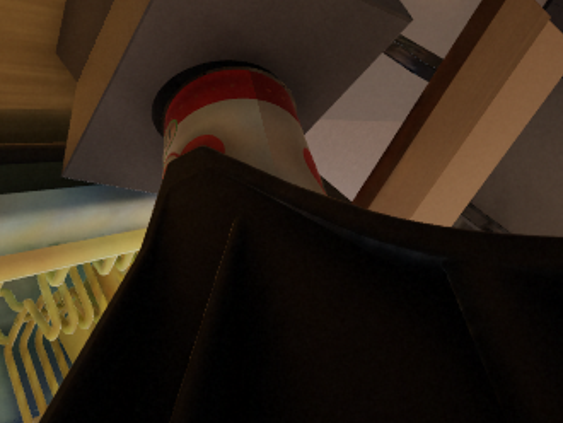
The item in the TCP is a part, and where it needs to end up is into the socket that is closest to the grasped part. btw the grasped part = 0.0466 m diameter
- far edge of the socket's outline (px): (227, 152)
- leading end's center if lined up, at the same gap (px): (222, 122)
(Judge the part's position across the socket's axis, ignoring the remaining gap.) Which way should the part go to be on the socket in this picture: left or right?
left
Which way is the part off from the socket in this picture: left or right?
right
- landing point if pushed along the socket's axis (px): (228, 111)
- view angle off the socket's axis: 49 deg
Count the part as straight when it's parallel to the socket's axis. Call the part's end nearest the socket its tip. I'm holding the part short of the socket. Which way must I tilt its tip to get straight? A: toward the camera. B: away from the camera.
A
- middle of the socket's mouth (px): (220, 111)
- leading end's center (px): (230, 122)
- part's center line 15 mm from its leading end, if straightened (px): (236, 158)
